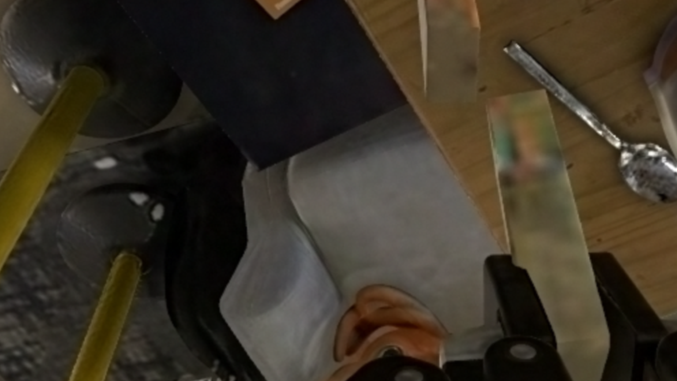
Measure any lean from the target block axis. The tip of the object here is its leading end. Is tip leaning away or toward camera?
toward
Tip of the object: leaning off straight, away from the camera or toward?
Toward
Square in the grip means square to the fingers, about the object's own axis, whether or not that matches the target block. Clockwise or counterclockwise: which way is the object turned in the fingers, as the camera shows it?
counterclockwise
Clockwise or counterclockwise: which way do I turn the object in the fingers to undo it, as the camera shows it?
clockwise
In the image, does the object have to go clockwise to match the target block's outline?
Yes.
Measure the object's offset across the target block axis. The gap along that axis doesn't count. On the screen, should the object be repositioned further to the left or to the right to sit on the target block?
It should be repositioned further to the left.
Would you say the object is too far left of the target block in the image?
No
